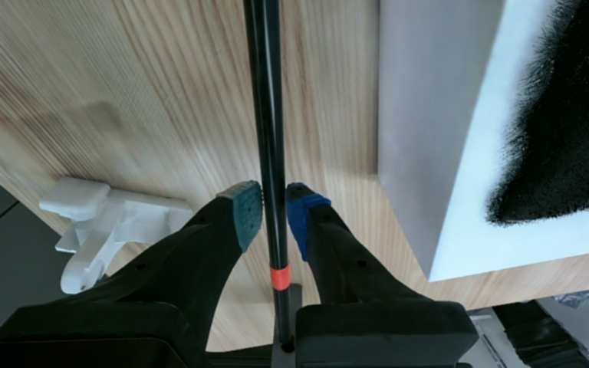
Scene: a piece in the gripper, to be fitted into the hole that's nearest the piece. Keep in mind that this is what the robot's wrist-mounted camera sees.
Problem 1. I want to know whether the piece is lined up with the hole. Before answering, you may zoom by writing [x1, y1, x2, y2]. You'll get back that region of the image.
[230, 268, 330, 368]
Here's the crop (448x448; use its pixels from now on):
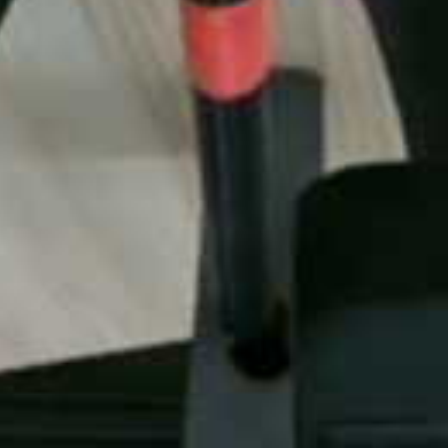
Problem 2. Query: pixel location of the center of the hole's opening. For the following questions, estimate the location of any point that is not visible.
(264, 336)
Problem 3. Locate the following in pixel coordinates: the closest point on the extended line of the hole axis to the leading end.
(265, 331)
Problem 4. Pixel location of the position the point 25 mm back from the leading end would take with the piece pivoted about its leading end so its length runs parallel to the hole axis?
(250, 249)
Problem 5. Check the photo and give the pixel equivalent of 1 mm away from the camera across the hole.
6.0
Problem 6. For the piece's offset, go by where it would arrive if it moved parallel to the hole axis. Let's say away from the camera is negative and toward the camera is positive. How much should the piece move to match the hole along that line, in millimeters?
+3.2 mm
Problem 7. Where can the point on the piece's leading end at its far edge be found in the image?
(248, 277)
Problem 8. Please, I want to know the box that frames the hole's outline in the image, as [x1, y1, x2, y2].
[225, 295, 302, 381]
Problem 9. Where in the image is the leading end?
(243, 308)
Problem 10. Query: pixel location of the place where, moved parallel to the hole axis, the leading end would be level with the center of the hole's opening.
(243, 314)
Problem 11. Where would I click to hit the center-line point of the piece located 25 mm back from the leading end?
(239, 243)
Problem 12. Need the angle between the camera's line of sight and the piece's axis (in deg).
23
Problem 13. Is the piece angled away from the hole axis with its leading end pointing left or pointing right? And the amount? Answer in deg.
5 degrees right
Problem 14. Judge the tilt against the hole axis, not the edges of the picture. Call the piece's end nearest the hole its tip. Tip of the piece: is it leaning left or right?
Right.
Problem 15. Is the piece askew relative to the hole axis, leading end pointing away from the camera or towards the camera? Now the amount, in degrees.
2 degrees towards
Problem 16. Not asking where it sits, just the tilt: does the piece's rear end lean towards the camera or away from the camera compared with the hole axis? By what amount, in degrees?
2 degrees away
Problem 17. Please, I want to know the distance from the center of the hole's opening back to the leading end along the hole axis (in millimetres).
2.4
